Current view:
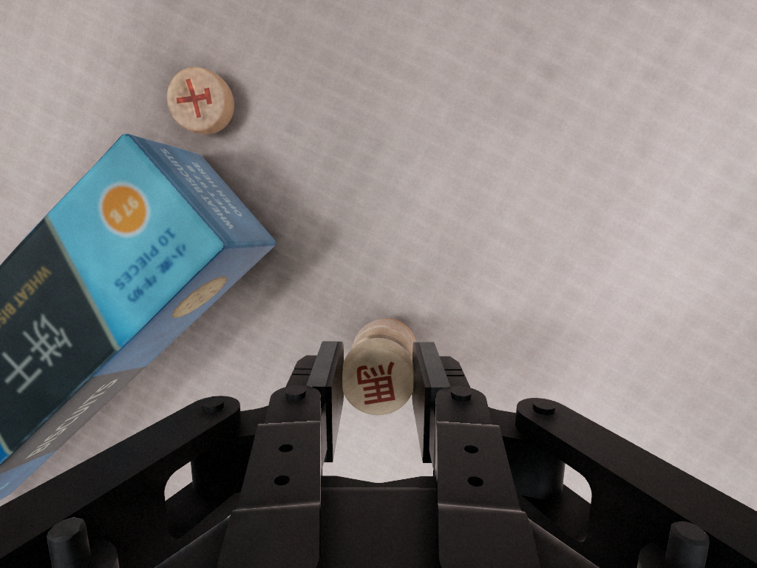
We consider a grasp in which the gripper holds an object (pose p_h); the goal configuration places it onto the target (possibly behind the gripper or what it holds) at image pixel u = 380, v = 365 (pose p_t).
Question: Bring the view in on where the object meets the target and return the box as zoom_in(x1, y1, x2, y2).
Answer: zoom_in(310, 290, 430, 410)
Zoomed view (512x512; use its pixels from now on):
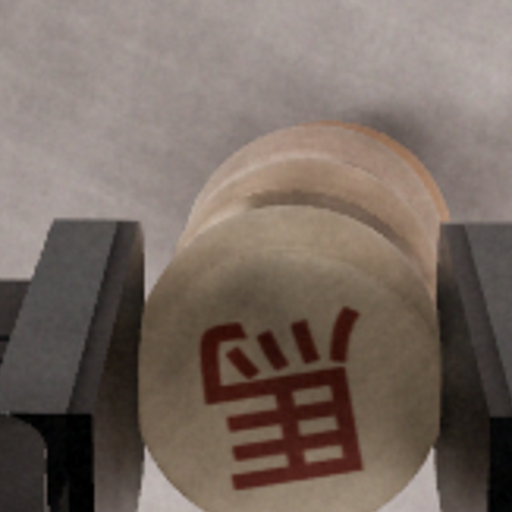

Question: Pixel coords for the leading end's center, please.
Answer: (290, 341)

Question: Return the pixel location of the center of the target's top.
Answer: (299, 321)

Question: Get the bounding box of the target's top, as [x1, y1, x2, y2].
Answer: [163, 188, 437, 451]

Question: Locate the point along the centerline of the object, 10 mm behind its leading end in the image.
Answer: (289, 395)

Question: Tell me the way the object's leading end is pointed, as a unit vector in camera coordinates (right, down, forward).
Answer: [0.00, -0.24, 0.97]

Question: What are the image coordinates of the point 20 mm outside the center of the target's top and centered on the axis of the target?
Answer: (273, 410)

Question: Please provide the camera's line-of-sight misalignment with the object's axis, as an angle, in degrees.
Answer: 24

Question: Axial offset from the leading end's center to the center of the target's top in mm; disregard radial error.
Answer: 11 mm

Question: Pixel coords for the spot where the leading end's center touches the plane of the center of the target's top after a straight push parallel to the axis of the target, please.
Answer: (303, 296)

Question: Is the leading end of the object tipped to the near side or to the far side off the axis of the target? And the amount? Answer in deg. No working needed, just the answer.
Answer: 2° to the near side

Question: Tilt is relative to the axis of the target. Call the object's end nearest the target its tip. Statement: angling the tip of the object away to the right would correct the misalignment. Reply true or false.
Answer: true

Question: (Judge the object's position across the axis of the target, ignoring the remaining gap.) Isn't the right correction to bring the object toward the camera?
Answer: No

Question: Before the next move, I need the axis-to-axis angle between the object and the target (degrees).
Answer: 7
